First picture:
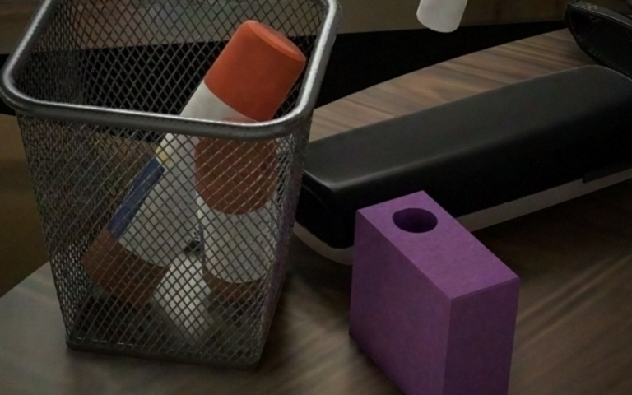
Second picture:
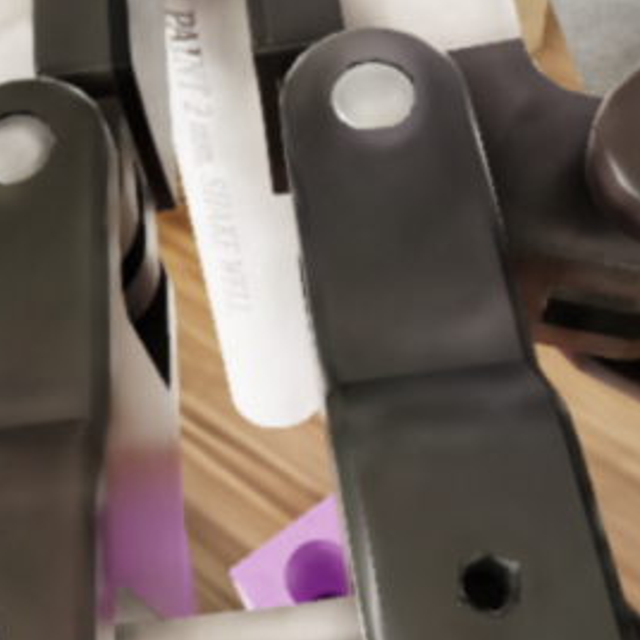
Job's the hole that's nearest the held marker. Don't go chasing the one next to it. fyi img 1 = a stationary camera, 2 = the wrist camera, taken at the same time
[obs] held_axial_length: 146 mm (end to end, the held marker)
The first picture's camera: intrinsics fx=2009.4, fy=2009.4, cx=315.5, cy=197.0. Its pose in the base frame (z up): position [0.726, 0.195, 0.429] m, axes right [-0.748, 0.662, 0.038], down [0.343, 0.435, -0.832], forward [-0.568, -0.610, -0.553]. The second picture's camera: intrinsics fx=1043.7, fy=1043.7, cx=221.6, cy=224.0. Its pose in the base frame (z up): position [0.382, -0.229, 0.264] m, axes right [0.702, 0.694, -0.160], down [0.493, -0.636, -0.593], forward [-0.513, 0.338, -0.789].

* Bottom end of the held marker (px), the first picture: (436,21)
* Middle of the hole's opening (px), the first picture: (414,220)
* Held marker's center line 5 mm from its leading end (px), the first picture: (441,8)
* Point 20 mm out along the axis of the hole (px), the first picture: (418,169)
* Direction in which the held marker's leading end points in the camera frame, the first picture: [-0.25, 0.79, 0.55]
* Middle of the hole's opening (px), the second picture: (320,576)
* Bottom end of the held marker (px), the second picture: (279,393)
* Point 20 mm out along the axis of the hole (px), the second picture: (311,541)
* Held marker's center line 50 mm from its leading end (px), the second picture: (230,110)
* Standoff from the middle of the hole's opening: 75.7 mm
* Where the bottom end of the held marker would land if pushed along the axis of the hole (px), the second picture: (323,567)
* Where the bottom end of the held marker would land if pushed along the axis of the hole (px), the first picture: (420,221)
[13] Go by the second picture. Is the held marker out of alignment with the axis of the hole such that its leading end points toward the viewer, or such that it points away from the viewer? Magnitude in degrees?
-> Toward, 12°
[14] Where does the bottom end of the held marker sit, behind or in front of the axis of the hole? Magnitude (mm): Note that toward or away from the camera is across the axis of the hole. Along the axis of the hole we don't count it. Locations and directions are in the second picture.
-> Behind, 1.8 mm
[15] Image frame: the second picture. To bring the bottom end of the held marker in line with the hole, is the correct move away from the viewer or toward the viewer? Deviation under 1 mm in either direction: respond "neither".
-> Toward
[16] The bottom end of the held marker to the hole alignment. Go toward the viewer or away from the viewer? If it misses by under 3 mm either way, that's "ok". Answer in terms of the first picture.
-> ok
